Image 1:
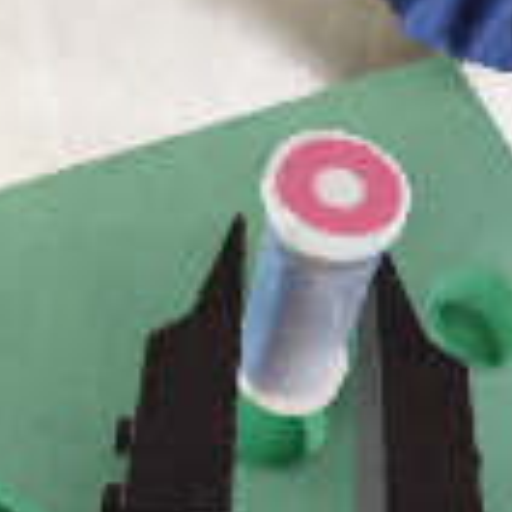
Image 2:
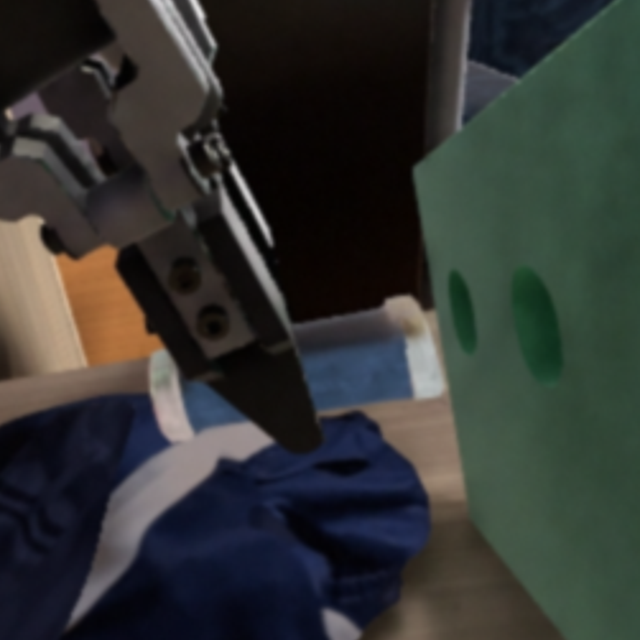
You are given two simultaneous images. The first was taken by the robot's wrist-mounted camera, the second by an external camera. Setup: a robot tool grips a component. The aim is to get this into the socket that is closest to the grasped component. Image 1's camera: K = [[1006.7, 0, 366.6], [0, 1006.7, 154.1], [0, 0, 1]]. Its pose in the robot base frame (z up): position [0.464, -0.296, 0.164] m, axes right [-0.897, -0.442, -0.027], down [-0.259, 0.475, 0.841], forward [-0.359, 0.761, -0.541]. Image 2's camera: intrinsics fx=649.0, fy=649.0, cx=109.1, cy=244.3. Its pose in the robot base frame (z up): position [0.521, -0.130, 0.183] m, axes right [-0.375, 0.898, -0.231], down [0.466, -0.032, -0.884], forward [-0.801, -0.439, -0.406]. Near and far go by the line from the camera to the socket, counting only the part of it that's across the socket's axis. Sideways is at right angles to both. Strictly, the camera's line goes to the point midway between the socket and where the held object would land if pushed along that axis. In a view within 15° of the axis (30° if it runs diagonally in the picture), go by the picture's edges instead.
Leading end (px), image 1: x=286, y=365
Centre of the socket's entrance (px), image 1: x=266, y=410
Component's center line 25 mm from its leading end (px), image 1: x=310, y=294
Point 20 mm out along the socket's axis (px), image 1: x=282, y=376
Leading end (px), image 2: x=427, y=343
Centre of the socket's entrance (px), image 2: x=534, y=325
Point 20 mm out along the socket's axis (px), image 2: x=423, y=336
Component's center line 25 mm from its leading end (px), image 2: x=303, y=367
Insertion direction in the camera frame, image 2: [0.96, -0.14, -0.24]
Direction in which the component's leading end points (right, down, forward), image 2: [0.93, -0.25, -0.29]
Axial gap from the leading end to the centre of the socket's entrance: 0.0192 m
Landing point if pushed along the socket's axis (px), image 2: x=532, y=333
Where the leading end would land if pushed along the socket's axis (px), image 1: x=270, y=399
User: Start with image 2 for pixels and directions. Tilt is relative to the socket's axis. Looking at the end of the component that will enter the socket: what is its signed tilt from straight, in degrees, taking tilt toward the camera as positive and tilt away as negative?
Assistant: 4°
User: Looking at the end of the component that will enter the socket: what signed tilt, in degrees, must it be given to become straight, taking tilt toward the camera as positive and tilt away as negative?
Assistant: -4°
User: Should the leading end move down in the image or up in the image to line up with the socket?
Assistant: Up
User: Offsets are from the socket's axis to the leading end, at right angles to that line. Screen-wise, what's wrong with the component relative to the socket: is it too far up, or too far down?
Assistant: It's too far down on the screen.
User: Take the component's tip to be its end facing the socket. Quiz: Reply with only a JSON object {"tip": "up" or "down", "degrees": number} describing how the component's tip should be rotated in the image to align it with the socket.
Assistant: {"tip": "down", "degrees": 6}
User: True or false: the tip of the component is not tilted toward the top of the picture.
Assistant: False
